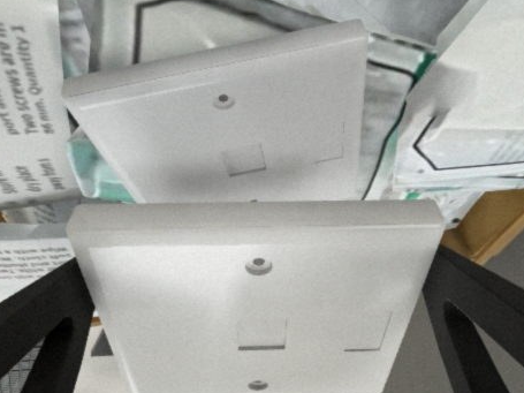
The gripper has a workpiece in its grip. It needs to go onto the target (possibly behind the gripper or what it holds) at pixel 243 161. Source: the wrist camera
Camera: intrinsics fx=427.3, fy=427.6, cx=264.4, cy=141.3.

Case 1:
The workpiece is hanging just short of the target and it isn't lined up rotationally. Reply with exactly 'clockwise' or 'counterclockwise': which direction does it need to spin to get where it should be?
counterclockwise
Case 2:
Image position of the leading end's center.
(257, 306)
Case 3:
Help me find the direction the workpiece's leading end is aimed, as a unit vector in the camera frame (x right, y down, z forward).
[-0.03, -0.59, 0.80]
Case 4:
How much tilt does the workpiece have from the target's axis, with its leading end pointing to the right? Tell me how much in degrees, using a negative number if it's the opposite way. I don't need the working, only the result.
6
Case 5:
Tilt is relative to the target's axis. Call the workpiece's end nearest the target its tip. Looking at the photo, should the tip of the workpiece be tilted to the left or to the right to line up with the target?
To the left.
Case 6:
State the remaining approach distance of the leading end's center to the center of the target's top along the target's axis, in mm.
47.4 mm
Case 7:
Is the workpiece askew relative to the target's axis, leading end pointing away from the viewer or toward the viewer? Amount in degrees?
away, 15°
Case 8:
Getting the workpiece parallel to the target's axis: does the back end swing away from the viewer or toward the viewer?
away
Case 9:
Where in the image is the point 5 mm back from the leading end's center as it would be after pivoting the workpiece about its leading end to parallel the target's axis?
(260, 323)
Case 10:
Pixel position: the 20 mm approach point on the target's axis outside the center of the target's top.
(252, 210)
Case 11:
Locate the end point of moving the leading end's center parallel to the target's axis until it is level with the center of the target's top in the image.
(238, 179)
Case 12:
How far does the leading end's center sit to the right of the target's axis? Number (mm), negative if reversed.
-3.0
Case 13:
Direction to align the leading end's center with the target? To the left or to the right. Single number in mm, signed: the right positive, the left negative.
3.0
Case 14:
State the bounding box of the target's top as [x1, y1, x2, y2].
[66, 39, 368, 239]
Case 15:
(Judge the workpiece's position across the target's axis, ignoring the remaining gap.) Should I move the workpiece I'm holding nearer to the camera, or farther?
I should move it nearer.
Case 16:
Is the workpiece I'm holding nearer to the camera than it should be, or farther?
It's farther than it should be.
